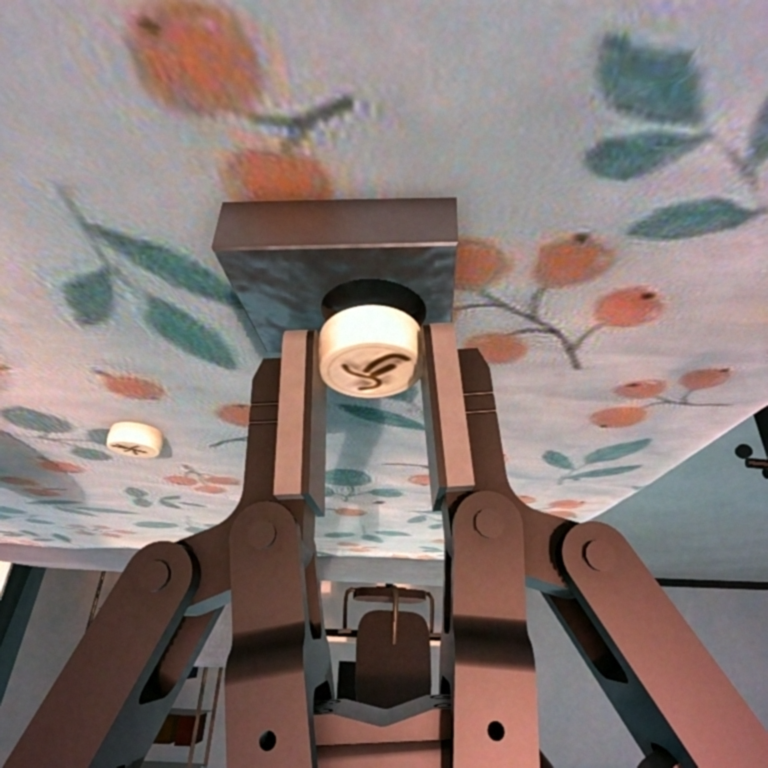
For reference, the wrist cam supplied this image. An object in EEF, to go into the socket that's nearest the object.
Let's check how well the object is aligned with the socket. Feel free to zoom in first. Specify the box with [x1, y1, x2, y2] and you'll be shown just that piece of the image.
[250, 200, 450, 400]
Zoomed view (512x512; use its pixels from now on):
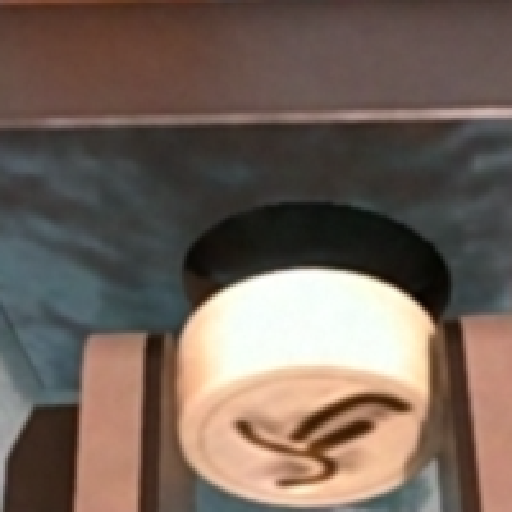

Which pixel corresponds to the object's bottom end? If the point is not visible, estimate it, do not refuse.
[309, 351]

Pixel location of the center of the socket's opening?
[316, 288]

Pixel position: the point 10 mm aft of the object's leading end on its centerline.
[311, 440]

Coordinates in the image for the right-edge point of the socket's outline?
[450, 296]

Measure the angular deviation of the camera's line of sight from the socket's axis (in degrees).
55°

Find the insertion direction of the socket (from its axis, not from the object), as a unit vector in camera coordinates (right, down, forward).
[0.04, -0.89, 0.46]

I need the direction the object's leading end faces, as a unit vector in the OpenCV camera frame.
[-0.04, -0.85, 0.53]

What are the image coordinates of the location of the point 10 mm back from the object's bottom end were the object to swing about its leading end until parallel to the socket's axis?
[303, 444]

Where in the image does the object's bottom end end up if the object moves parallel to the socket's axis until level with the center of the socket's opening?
[315, 244]

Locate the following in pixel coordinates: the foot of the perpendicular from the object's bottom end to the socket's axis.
[310, 391]

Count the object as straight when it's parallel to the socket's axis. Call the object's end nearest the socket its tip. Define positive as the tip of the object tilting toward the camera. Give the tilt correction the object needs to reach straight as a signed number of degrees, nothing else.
5

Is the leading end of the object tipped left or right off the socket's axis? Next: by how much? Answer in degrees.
Left, 4°

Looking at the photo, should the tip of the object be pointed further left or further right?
It should be pointed further right.

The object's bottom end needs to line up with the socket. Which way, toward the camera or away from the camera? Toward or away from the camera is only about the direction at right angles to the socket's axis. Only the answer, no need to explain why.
Away

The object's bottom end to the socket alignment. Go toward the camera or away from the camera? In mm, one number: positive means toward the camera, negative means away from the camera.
-7

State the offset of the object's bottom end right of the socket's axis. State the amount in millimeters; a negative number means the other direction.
0

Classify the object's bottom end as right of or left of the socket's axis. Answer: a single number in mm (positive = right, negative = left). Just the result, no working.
0
